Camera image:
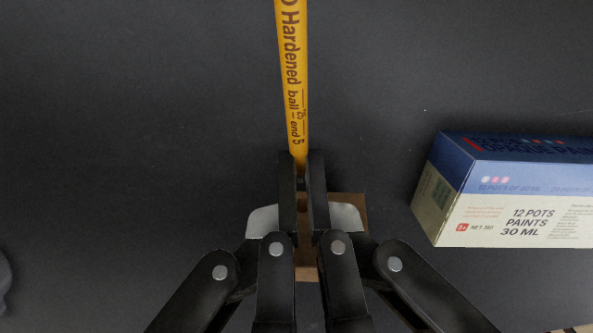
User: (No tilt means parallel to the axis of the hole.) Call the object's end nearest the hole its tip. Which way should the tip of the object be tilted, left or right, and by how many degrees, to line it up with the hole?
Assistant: Left, 3 degrees
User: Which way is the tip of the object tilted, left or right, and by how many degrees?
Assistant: Right, 3 degrees
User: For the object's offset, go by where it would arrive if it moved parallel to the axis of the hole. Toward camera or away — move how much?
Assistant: 2.0 mm away from the camera.
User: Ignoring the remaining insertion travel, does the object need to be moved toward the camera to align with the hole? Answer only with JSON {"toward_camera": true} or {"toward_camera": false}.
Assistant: {"toward_camera": false}
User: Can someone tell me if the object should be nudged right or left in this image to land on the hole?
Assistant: It should be nudged right.
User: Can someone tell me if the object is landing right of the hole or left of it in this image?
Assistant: It's landing left of it.
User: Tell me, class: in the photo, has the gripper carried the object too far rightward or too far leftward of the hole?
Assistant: It has carried it too far leftward.
